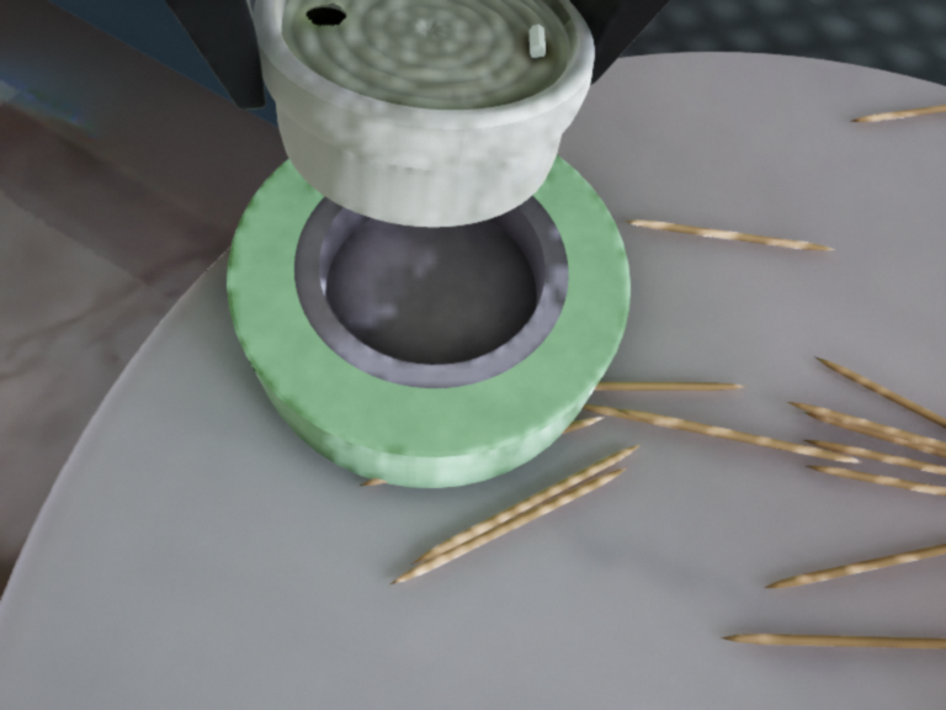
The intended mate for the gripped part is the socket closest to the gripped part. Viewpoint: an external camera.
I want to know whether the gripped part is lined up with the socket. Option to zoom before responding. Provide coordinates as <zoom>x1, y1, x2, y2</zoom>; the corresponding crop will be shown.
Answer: <zoom>130, 0, 630, 500</zoom>
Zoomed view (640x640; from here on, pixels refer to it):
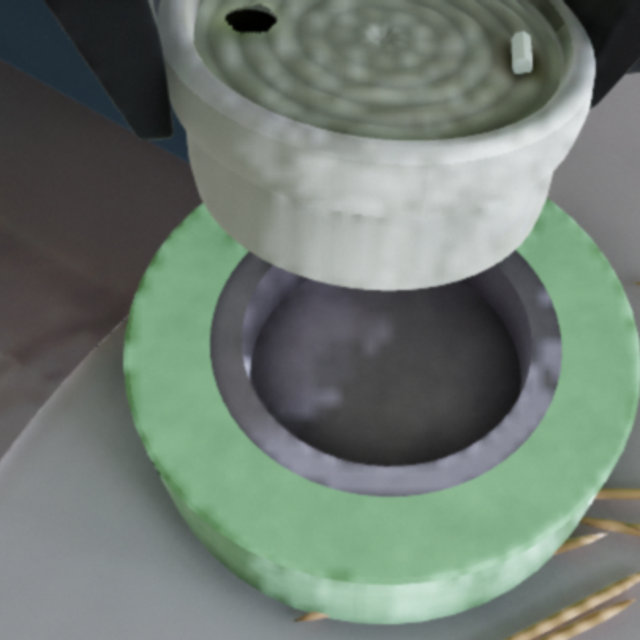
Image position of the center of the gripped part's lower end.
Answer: [372, 167]
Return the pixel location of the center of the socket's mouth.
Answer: [388, 334]
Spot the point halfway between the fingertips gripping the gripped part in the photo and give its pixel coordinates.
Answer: [376, 96]
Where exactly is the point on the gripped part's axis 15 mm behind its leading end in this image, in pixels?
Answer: [380, 62]
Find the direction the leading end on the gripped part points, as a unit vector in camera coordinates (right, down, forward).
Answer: [-0.12, 0.57, 0.81]
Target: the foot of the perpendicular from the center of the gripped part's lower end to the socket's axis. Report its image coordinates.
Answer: [396, 165]
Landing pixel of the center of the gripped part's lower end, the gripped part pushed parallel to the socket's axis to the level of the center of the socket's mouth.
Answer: [370, 337]
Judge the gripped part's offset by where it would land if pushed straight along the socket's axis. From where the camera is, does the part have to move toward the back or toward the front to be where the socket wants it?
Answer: back
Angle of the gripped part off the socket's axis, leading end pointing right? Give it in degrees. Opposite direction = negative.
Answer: -2.8
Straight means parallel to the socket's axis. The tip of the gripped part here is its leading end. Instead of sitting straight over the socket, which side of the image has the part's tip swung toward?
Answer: Left
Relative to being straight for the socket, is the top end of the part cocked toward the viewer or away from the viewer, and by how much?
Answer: Away from the viewer, 9.9°
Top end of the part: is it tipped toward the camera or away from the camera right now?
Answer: away
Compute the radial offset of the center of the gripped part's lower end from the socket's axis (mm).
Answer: 3.3
